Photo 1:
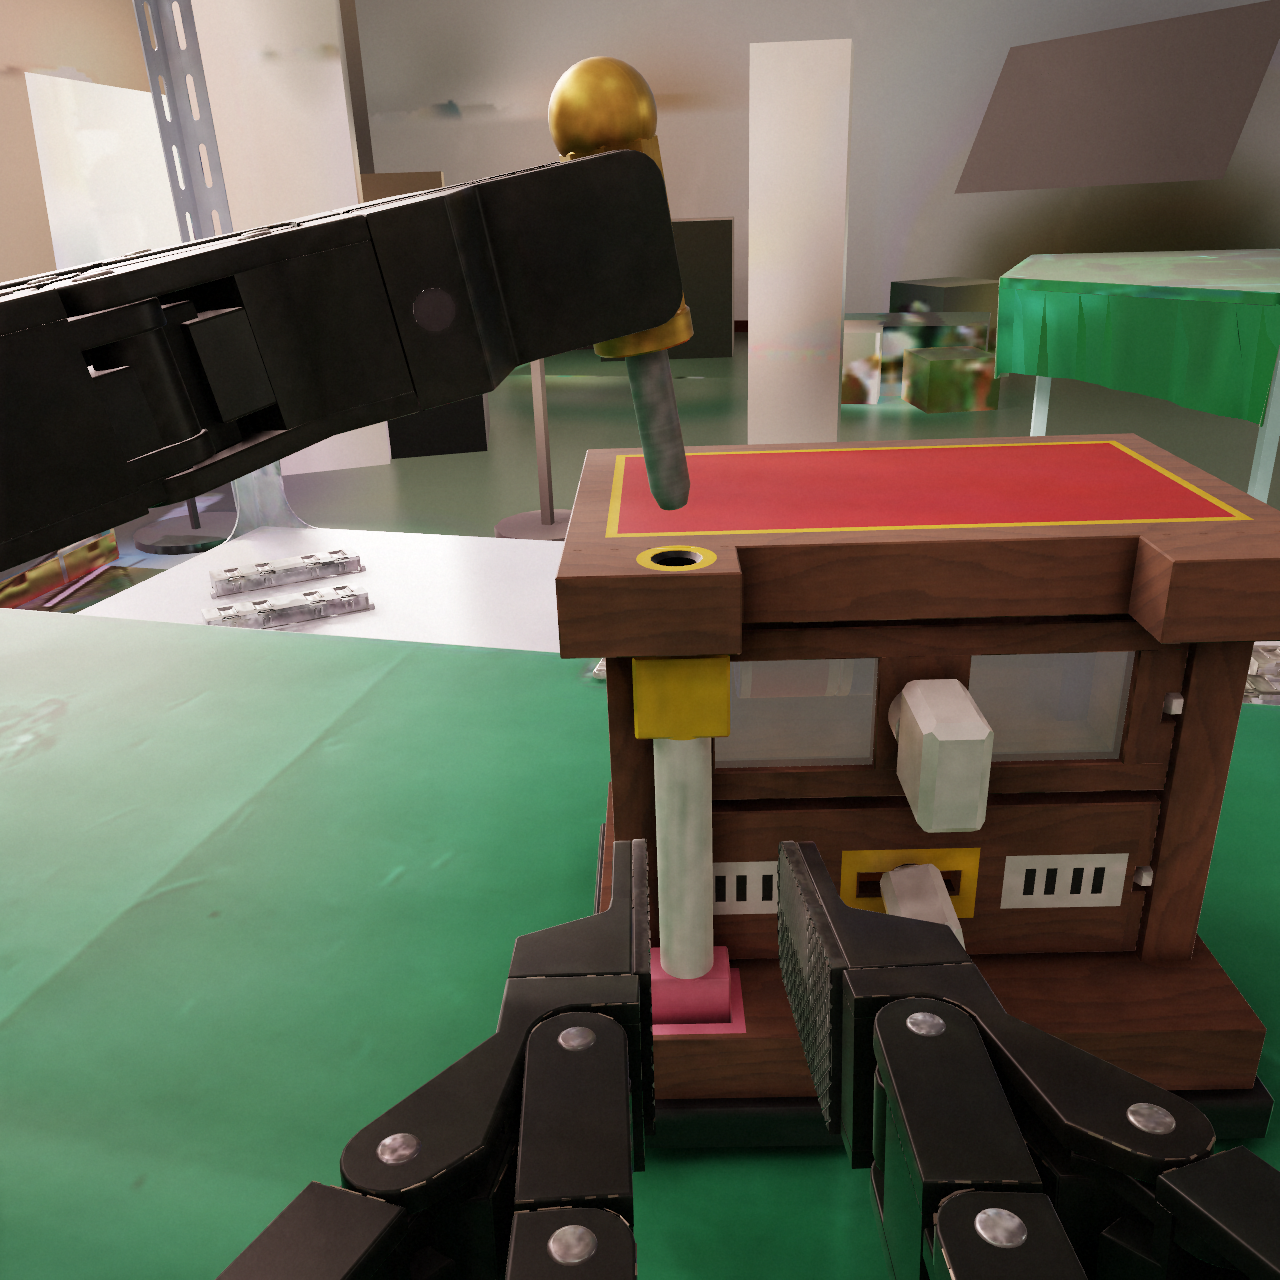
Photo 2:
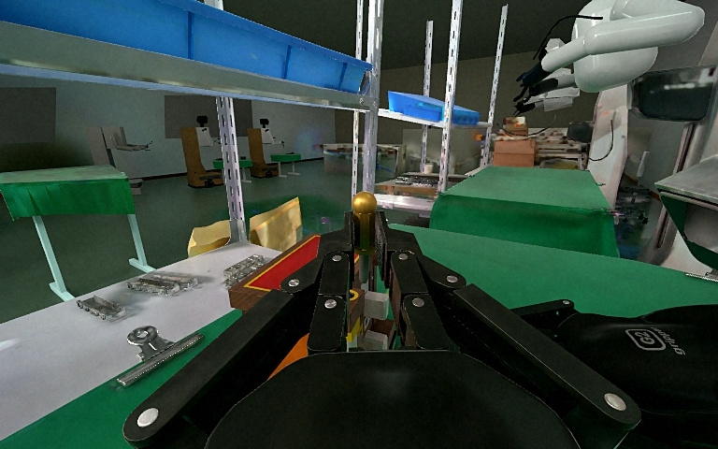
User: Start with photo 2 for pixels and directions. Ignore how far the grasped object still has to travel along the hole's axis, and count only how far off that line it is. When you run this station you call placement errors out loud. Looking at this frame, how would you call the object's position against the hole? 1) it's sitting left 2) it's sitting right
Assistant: 2

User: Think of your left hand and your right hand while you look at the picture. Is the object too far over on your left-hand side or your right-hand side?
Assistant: It's too far over on the right-hand side.

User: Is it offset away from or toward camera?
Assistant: Toward

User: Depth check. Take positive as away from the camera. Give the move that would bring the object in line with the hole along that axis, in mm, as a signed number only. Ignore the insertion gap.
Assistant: +4

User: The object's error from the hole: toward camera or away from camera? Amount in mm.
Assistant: Toward camera, 4 mm.

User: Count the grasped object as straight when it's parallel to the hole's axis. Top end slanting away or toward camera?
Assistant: toward
